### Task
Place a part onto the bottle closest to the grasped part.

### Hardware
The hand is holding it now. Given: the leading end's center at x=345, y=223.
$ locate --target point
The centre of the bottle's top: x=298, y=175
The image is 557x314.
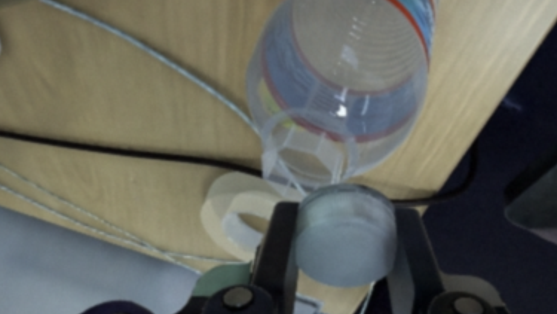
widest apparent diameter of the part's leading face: 103 px
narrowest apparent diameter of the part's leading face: 75 px
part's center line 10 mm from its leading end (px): x=346, y=249
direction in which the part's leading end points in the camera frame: [0.00, -0.67, 0.74]
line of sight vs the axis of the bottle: 48 deg
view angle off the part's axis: 44 deg
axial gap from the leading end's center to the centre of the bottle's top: 8.9 mm
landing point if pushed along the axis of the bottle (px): x=352, y=200
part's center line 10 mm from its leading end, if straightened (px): x=337, y=252
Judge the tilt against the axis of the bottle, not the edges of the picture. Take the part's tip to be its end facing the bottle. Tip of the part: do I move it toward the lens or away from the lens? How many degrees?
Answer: Toward the lens, 10°
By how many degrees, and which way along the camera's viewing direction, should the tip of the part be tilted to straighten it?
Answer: 10° toward the camera
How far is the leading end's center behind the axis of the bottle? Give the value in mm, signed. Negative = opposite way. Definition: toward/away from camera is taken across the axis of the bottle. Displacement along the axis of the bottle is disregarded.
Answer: 2.3
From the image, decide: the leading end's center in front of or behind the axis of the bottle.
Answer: behind
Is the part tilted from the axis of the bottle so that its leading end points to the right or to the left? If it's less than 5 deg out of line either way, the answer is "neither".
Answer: left
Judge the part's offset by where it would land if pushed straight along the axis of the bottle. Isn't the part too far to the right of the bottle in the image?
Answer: Yes
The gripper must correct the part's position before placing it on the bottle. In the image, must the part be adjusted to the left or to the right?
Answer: To the left
